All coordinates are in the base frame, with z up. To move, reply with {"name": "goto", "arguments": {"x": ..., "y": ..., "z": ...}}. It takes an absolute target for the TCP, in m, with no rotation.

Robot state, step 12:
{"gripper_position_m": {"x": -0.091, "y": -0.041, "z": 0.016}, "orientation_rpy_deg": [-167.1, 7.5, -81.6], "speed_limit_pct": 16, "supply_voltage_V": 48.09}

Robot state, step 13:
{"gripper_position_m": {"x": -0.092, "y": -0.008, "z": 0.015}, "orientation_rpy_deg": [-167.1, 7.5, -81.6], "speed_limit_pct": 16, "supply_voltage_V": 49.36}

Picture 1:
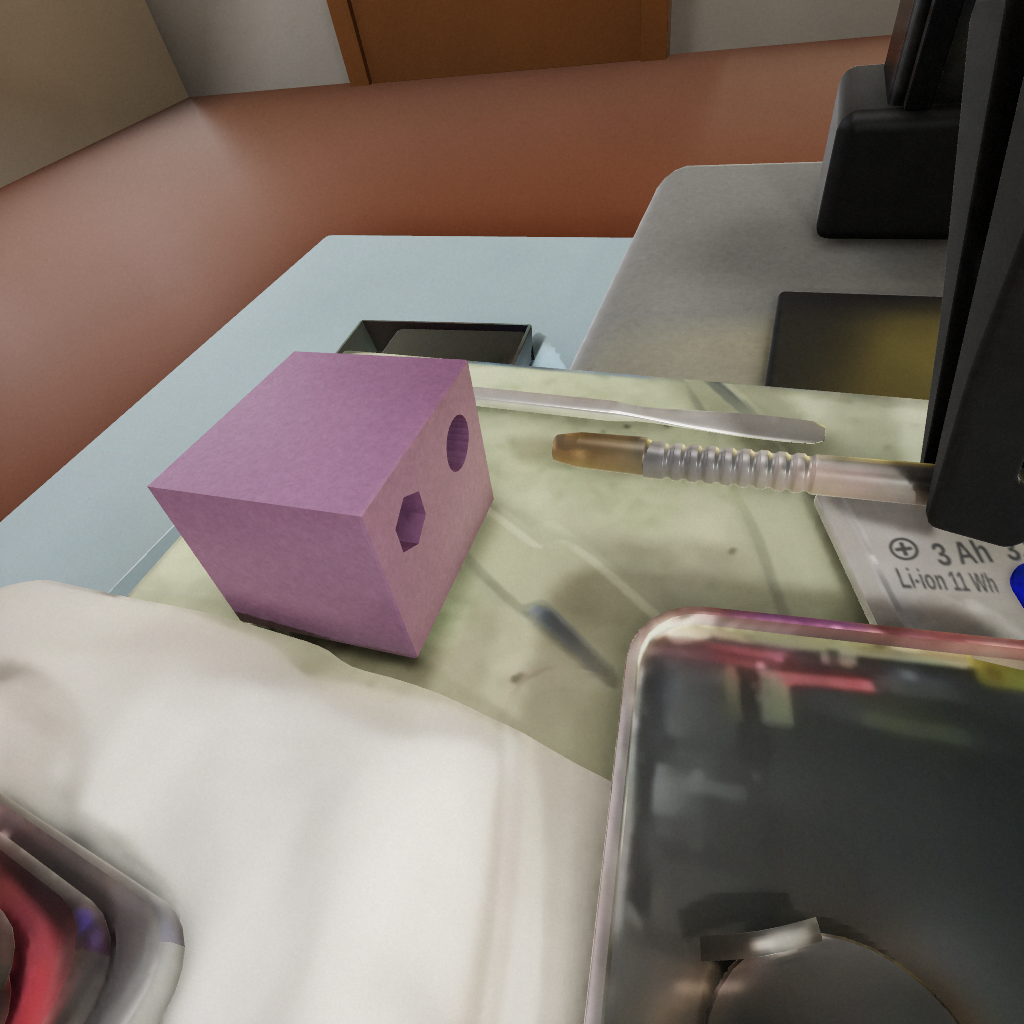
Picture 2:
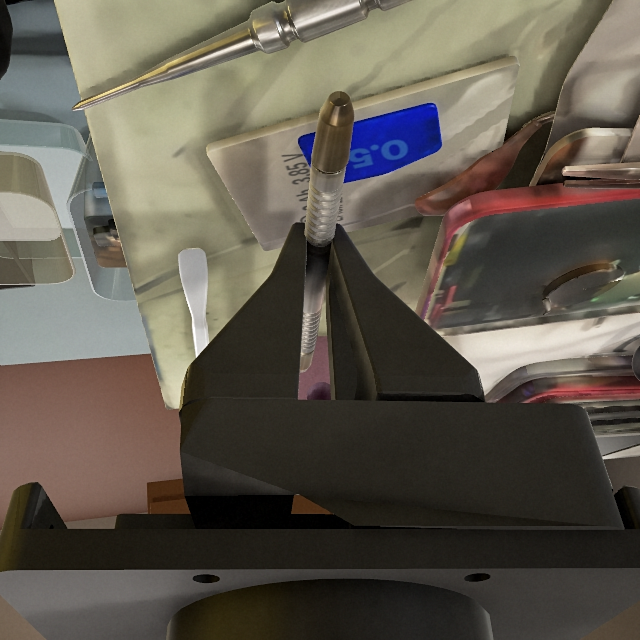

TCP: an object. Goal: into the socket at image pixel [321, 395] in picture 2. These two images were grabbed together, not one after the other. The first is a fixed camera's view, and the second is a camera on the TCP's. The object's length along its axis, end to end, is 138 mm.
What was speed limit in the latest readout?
16%

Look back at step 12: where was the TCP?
{"x": -0.091, "y": -0.041, "z": 0.016}

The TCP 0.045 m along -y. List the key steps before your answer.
Now at {"x": -0.092, "y": -0.008, "z": 0.015}
Move by {"x": 0.000, "y": -0.045, "z": 0.000}
x: -0.092 + 0.000 = -0.092
y: -0.008 - 0.045 = -0.053
z: 0.015 + 0.000 = 0.015
Final answer: {"name": "goto", "arguments": {"x": -0.092, "y": -0.053, "z": 0.015}}
